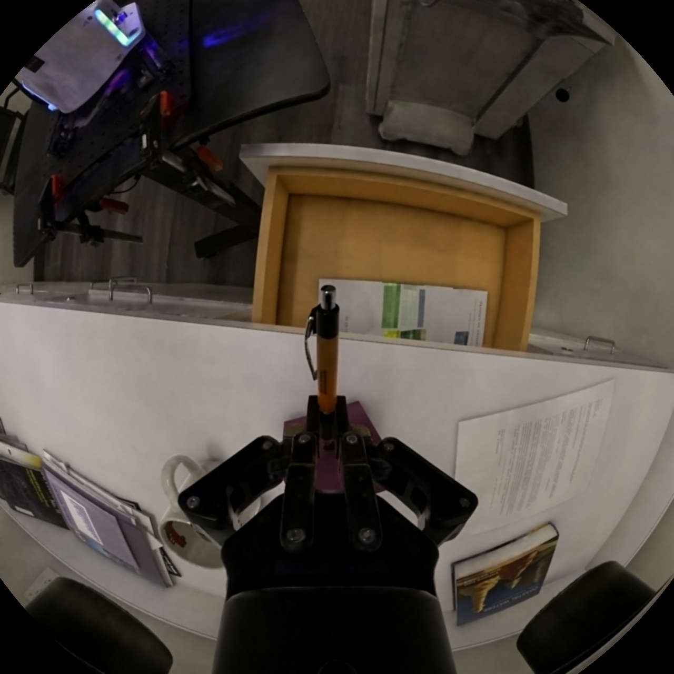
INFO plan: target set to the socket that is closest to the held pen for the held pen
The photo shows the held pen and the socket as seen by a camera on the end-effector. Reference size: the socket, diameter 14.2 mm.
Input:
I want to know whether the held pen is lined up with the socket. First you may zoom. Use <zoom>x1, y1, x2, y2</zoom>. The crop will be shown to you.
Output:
<zoom>270, 370, 370, 470</zoom>
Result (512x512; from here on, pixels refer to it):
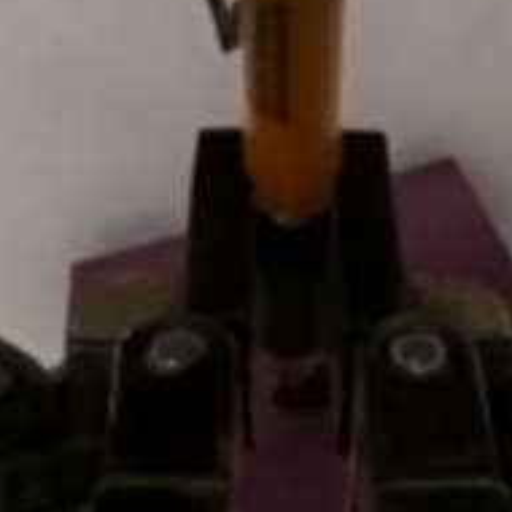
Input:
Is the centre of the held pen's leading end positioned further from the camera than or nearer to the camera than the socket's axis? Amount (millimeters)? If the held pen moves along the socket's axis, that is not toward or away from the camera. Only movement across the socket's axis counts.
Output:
2 mm nearer
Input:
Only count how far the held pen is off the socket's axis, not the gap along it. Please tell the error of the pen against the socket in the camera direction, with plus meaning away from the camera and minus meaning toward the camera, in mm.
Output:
-2 mm
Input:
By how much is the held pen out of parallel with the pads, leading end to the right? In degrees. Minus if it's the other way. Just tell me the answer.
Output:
1
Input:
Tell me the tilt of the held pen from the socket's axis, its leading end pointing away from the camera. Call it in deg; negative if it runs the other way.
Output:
34
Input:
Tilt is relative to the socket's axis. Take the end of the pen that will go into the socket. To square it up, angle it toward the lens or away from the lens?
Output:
Toward the lens
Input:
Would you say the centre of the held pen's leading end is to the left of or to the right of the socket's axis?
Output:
left
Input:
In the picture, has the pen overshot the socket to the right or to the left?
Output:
It has overshot to the left.
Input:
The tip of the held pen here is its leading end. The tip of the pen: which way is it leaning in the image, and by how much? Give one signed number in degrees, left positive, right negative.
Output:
8°
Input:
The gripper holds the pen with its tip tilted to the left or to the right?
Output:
The tip is tilted to the left.
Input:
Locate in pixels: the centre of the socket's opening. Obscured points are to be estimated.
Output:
(315, 387)
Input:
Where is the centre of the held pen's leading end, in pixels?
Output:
(291, 378)
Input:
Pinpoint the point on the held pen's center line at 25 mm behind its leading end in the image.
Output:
(291, 297)
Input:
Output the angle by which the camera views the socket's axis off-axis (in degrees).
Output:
59
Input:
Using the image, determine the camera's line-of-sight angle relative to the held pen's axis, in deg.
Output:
27
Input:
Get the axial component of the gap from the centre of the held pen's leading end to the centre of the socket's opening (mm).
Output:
4
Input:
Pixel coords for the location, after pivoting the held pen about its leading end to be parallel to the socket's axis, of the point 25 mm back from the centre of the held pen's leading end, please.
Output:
(246, 237)
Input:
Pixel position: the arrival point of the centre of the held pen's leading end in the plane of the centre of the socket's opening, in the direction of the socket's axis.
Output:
(298, 399)
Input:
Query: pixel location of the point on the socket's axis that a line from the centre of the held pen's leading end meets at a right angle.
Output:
(308, 365)
